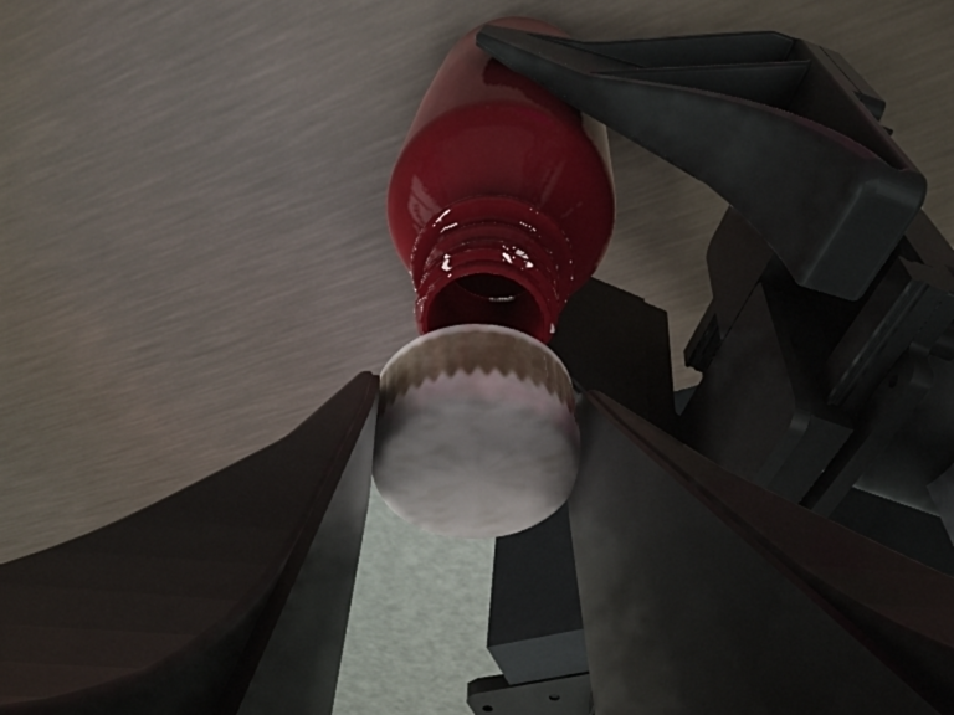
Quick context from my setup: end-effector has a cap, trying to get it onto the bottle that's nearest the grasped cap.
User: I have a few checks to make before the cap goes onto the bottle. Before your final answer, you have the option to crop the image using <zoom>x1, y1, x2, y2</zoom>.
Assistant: <zoom>230, 110, 710, 590</zoom>
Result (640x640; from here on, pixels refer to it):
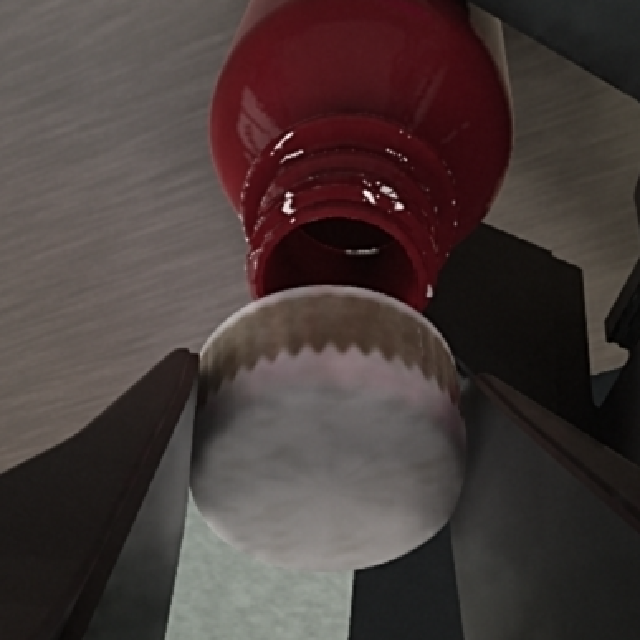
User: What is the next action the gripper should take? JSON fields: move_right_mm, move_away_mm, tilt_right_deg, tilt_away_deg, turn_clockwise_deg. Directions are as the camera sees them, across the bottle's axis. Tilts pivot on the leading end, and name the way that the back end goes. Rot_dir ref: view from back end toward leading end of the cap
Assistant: {"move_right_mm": 0.1, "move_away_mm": 4.1, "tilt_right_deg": -7, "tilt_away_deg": -4, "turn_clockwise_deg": 0}
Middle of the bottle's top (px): (340, 285)
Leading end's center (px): (324, 389)
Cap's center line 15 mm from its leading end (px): (329, 487)
